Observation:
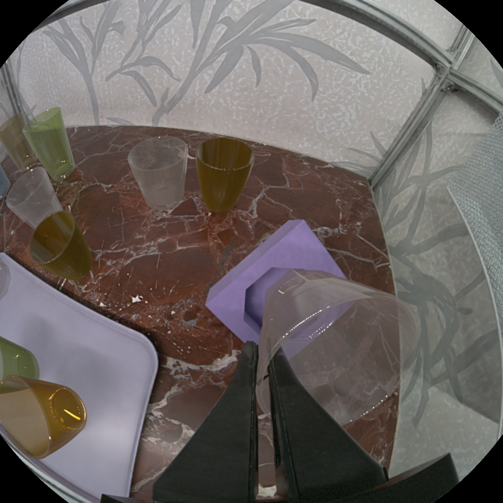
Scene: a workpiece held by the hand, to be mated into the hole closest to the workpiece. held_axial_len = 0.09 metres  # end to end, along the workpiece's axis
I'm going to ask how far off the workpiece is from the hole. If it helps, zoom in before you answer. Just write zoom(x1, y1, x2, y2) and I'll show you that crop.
zoom(220, 180, 420, 380)
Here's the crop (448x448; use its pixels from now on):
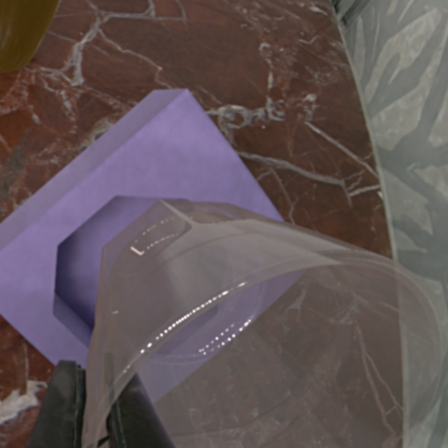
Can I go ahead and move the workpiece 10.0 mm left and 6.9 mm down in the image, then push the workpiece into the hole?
No. Swing the workpiece's tail end 3.5° right, pivoting on its leading end. Then make that move, and push it straight in.
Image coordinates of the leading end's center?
[182, 282]
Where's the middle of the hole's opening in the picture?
[142, 282]
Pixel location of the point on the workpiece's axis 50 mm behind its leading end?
[227, 350]
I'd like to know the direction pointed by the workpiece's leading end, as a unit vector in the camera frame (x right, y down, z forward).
[-0.04, -0.14, 0.99]
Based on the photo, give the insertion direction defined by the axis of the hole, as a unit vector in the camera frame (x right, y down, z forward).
[-0.10, -0.13, 0.99]
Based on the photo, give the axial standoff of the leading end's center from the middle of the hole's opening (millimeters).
18.5 mm
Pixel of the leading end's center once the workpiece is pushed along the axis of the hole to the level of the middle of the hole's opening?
[167, 265]
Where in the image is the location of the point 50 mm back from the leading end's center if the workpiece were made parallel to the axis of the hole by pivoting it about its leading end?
[238, 347]
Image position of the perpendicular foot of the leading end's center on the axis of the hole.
[154, 301]
